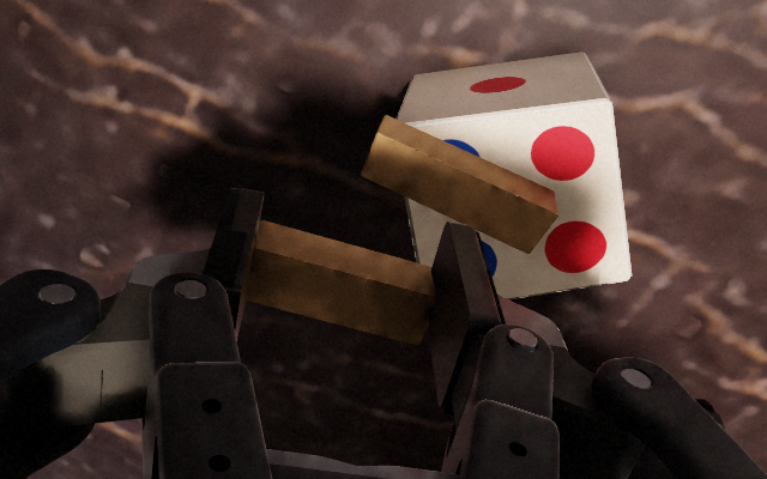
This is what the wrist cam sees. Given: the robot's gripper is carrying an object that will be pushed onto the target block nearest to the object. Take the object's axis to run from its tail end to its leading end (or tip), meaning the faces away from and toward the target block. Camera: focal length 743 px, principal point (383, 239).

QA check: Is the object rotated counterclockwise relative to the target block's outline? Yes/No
Yes
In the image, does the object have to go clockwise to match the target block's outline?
Yes.
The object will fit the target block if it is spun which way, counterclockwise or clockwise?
clockwise
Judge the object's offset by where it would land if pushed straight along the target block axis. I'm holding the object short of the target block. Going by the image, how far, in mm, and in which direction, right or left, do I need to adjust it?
22 mm, right
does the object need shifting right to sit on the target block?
yes
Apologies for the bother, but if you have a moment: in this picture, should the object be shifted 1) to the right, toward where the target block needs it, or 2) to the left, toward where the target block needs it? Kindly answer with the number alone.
1
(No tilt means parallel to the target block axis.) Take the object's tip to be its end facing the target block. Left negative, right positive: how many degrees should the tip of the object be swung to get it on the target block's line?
10°
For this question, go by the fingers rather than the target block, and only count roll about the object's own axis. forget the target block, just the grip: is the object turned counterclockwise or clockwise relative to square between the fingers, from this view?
clockwise
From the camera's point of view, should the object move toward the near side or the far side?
Toward the near side.
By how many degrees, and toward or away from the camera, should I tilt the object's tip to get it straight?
4 degrees, toward the camera.
